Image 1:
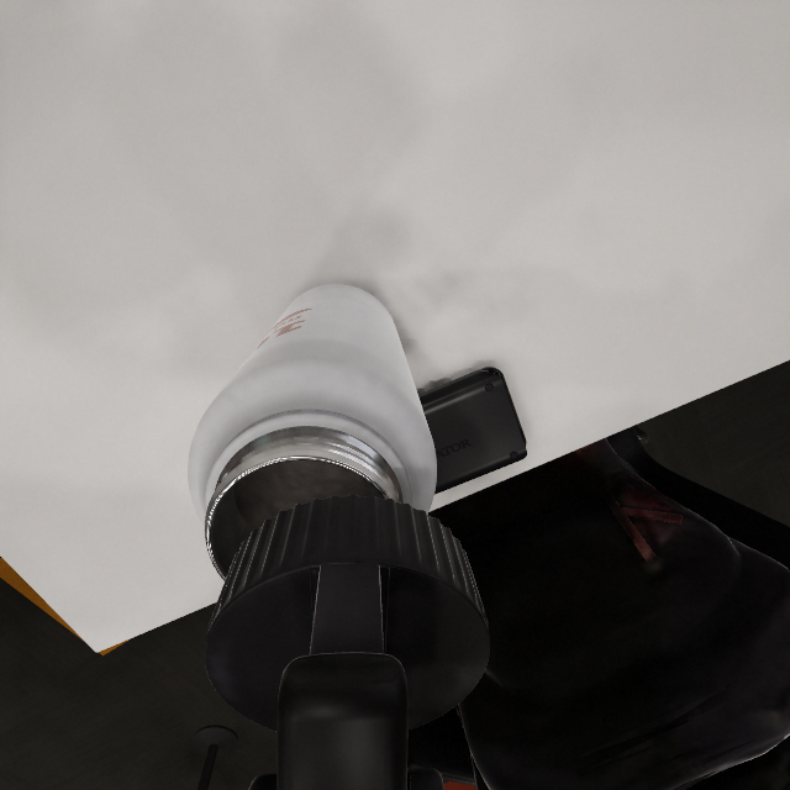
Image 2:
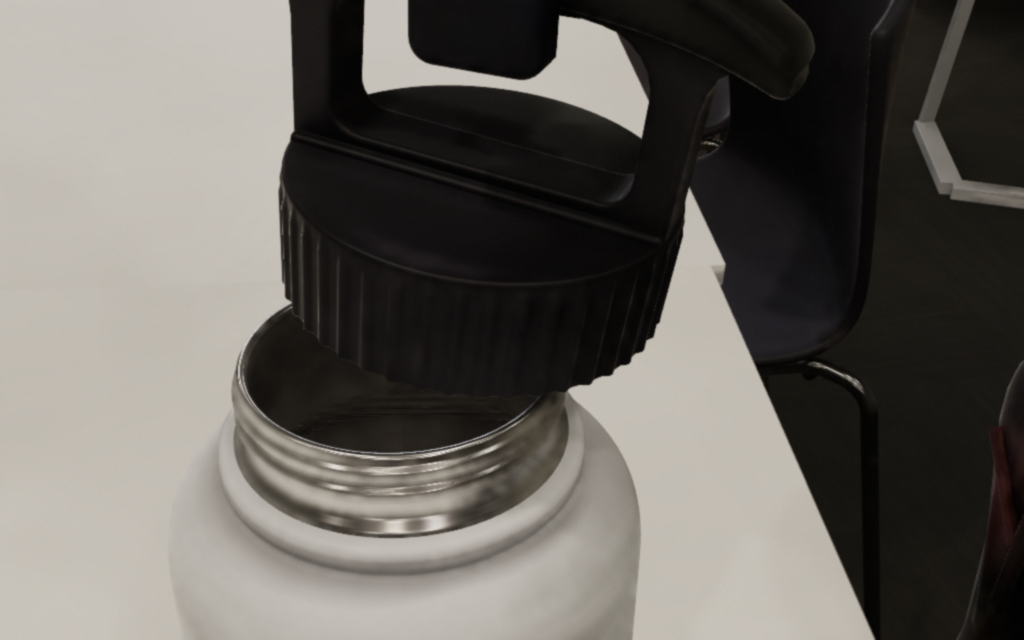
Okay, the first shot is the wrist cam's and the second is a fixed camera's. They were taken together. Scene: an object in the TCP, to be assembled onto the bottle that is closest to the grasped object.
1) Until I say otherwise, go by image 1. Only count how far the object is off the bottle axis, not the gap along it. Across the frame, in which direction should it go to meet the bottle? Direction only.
left
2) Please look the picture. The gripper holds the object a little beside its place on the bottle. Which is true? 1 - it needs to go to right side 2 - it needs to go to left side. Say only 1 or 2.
2
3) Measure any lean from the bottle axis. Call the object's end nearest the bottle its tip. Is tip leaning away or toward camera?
toward
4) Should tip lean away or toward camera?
away
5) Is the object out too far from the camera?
Yes
